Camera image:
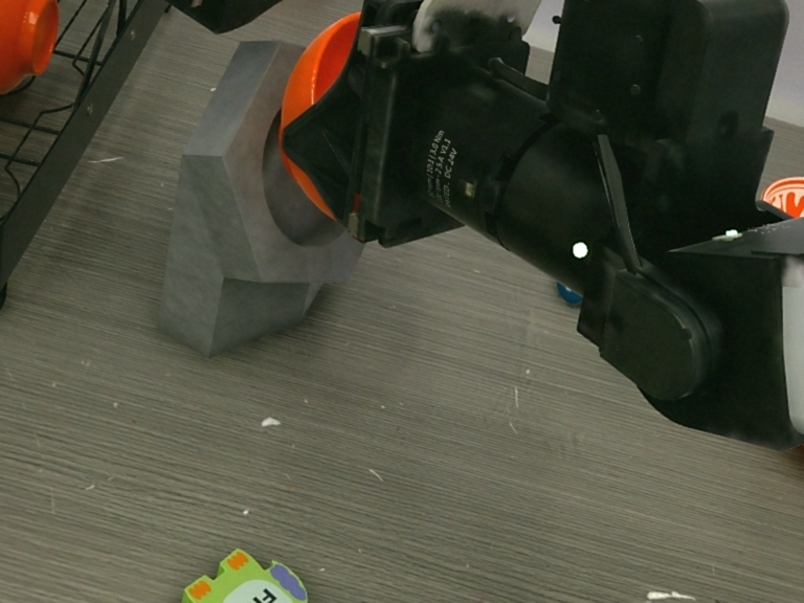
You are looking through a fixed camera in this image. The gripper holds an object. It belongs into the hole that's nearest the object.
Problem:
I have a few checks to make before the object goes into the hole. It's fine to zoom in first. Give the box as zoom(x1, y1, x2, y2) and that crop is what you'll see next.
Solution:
zoom(100, 0, 520, 420)
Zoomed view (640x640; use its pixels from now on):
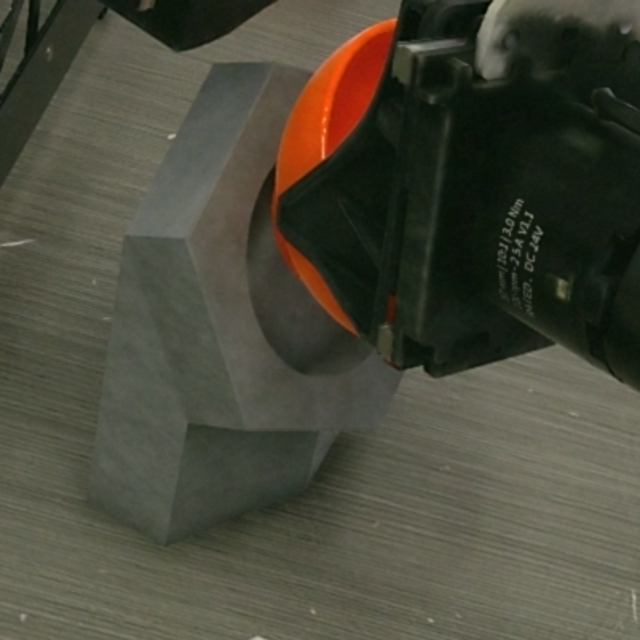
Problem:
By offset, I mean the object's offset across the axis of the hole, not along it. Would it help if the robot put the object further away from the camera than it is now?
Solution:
Yes
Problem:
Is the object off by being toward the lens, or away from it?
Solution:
Toward the lens, 13.0 mm.
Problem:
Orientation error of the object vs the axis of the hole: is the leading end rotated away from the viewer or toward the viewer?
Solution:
Away
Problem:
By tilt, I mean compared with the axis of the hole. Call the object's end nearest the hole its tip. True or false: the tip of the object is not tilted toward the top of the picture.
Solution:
True
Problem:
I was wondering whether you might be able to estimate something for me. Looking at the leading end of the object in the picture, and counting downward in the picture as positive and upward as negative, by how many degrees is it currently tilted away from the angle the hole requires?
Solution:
+14°
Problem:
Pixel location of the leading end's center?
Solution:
(320, 225)
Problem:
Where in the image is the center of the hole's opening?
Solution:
(330, 255)
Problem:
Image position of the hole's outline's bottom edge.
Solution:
(325, 377)
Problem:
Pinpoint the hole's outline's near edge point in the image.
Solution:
(246, 252)
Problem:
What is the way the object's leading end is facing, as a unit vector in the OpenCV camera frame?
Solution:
[-0.76, 0.12, 0.64]
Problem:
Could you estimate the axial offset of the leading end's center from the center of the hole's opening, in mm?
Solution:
6.2 mm
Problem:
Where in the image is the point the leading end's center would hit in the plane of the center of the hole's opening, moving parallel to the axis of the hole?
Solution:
(307, 225)
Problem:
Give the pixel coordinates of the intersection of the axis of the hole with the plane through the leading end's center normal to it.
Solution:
(343, 256)
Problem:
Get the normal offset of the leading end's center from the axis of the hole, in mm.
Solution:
16.6 mm
